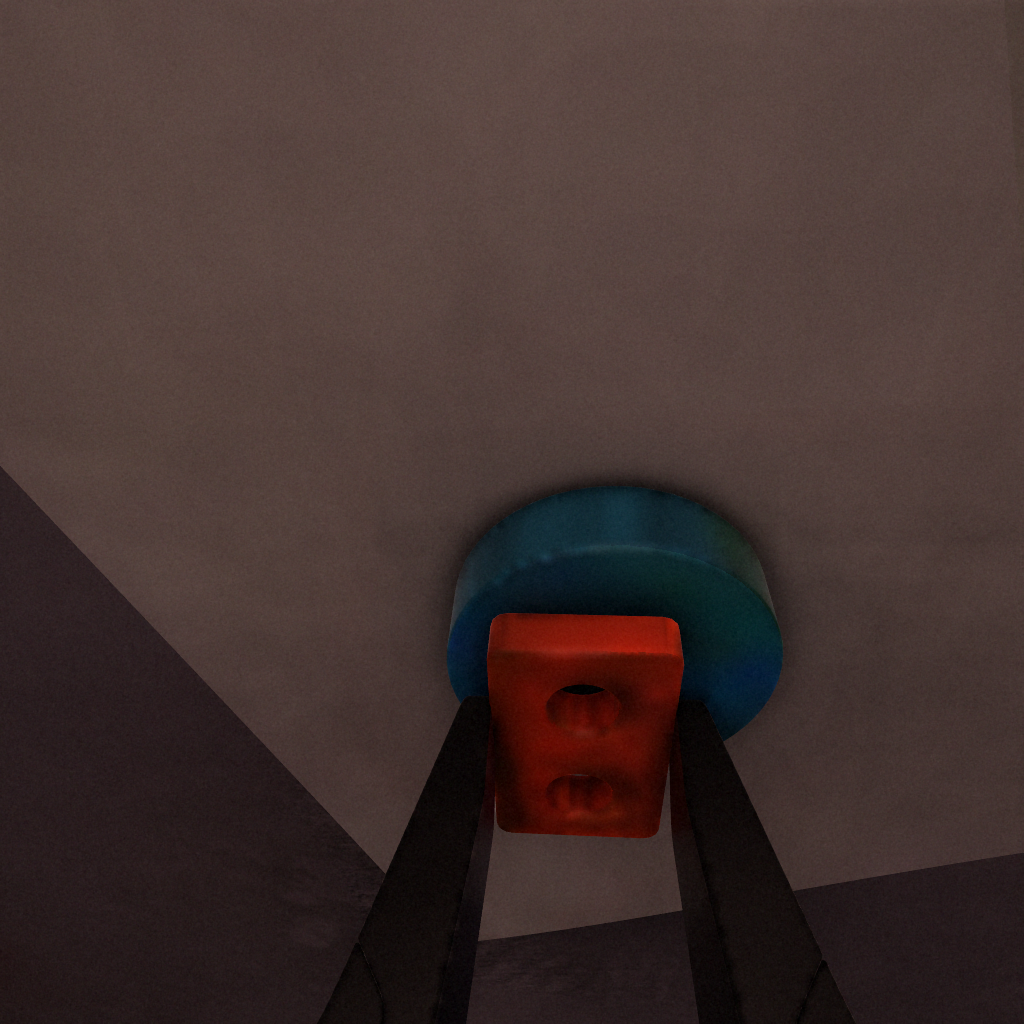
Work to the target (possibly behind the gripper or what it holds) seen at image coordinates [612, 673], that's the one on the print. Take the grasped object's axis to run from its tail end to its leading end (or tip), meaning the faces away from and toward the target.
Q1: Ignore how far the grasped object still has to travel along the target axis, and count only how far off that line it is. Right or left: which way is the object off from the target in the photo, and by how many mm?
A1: Left, 5.2 mm

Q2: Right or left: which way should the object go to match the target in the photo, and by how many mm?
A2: Right, 5.2 mm

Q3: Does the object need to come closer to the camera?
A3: Yes.

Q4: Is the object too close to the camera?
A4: No.

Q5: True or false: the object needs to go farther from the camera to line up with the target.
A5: False
